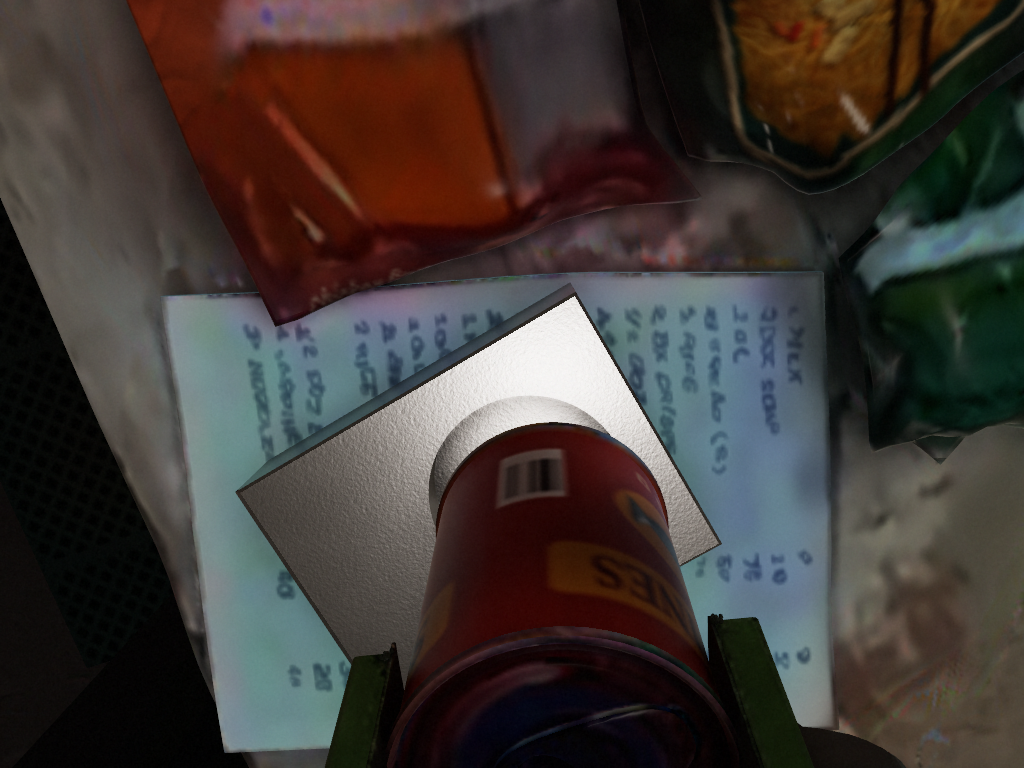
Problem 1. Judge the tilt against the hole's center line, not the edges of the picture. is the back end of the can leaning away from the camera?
yes

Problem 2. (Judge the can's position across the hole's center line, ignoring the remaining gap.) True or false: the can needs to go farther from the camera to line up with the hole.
True

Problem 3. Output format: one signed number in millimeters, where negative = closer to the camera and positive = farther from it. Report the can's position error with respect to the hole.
-3.3

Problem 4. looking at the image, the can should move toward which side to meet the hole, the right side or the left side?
the left side
